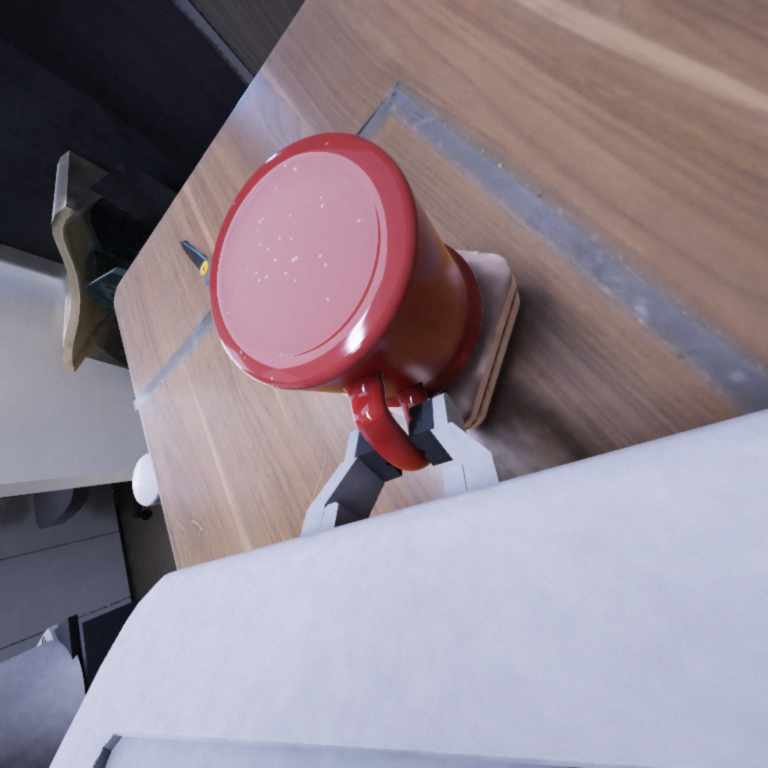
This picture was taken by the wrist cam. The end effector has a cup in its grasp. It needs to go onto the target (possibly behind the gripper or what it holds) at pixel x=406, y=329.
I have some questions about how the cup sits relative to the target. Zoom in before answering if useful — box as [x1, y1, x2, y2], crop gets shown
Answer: [150, 90, 580, 520]
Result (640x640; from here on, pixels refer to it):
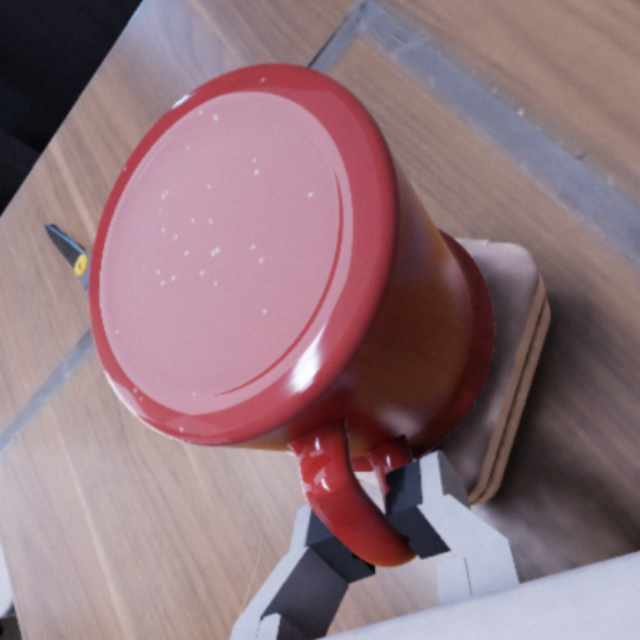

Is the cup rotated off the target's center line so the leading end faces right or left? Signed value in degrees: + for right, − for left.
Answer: -2.6

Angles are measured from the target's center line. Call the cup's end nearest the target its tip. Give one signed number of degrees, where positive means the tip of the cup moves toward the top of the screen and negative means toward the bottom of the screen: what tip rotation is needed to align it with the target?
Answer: -3.3

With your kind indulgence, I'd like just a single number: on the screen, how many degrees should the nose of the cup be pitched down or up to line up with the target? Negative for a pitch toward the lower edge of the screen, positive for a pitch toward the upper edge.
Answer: -3.3°

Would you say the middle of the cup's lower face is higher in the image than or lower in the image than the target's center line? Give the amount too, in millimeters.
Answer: Lower, 0.1 mm

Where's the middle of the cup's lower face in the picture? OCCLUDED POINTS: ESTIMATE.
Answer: (363, 344)

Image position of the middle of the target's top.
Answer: (381, 355)

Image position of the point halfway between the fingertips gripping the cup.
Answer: (380, 491)

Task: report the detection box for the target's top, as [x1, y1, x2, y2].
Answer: [266, 241, 528, 499]

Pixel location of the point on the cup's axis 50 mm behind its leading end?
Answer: (287, 298)

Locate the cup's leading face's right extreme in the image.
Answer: (495, 323)

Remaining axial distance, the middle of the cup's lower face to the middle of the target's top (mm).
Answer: 15.3 mm

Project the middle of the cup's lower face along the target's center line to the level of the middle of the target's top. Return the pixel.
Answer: (380, 356)
